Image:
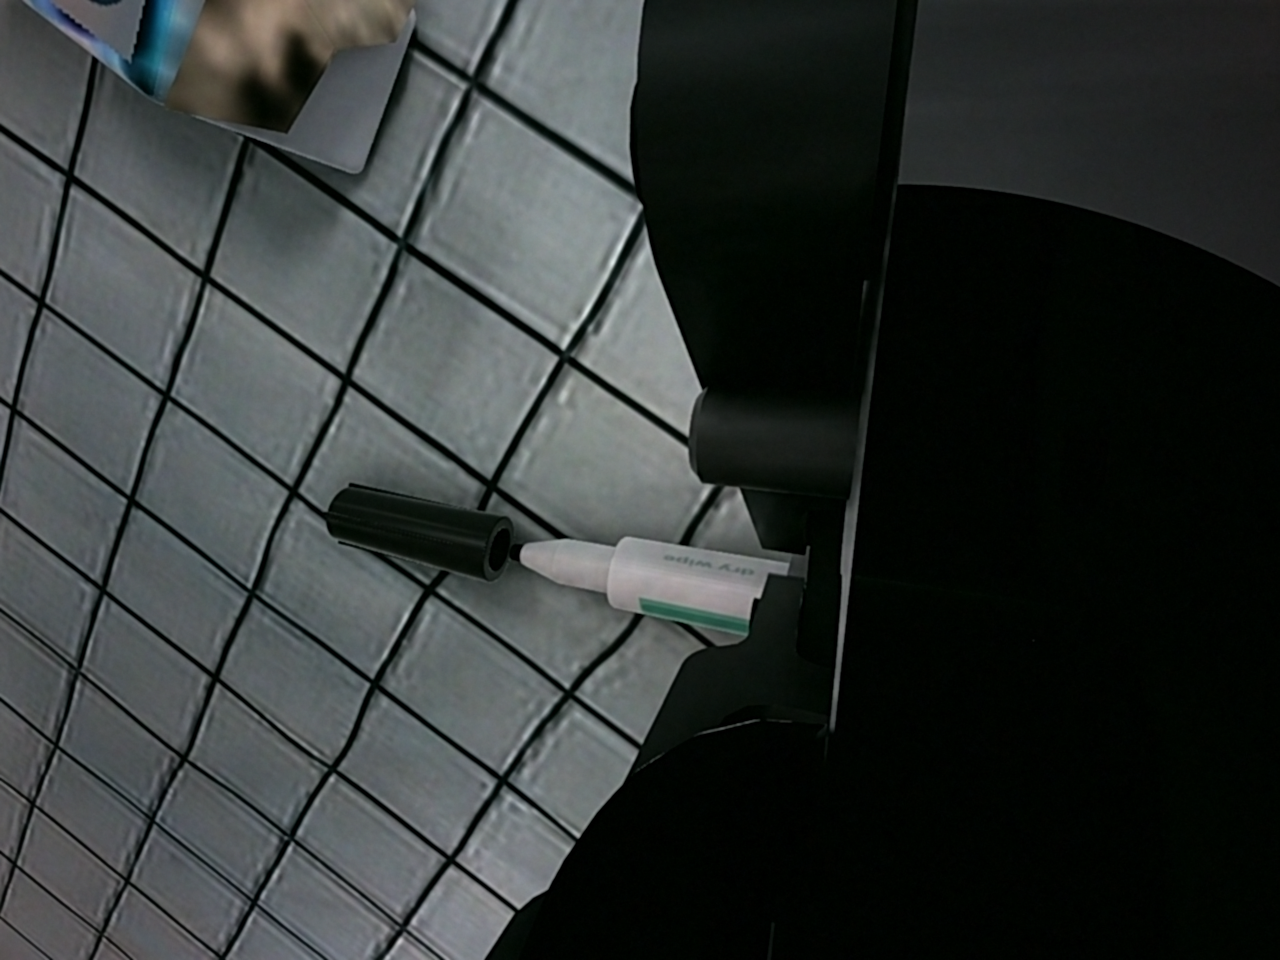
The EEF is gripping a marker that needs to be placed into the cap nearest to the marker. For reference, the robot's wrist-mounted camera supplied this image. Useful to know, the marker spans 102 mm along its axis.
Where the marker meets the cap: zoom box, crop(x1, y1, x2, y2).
crop(460, 480, 640, 660)
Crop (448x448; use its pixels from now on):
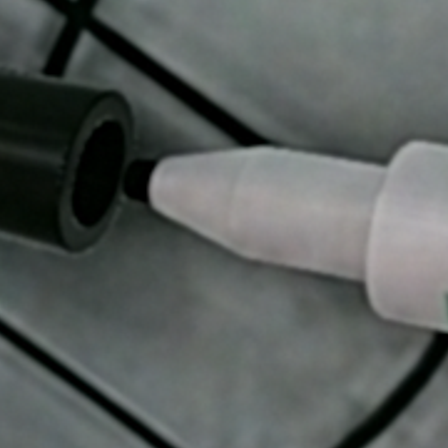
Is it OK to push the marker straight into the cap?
Not yet. Tilt the marker's tail end 2.2 degrees down in the image and 10.1 degrees away from the camera, pivoting on its leading end. Then guide it straight in.
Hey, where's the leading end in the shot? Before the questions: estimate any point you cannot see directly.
[134, 178]
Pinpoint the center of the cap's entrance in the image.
[99, 172]
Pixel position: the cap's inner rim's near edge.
[77, 167]
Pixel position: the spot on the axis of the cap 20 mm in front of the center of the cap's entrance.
[299, 220]
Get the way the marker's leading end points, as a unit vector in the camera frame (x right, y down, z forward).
[-0.93, -0.12, 0.36]
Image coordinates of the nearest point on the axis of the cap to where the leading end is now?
[134, 181]
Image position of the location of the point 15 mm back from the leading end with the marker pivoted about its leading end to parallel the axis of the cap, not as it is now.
[285, 213]
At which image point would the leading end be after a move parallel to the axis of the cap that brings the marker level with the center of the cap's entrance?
[99, 170]
